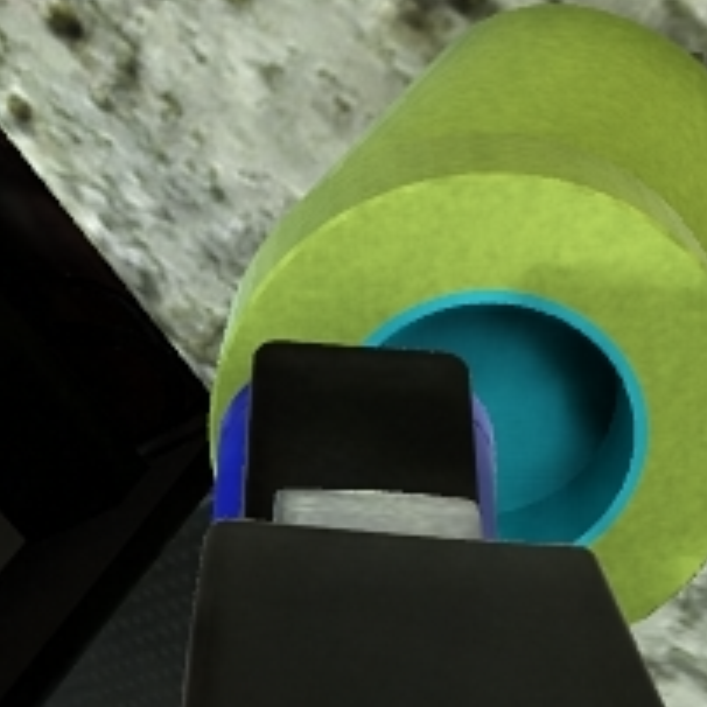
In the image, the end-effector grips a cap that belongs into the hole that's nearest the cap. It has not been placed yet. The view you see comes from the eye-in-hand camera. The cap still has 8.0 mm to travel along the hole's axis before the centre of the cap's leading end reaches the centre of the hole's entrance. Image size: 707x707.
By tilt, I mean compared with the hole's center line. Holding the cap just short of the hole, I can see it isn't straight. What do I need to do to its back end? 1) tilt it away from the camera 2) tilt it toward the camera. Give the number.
2
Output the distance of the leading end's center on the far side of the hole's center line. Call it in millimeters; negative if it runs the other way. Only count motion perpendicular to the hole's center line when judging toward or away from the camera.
-4.7
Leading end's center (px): x=356, y=445
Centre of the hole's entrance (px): x=484, y=442
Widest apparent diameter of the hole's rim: 301 px
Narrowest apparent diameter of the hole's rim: 266 px
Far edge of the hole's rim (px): x=489, y=570
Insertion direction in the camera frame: [0.02, -0.45, 0.89]
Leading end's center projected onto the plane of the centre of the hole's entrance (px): x=357, y=414
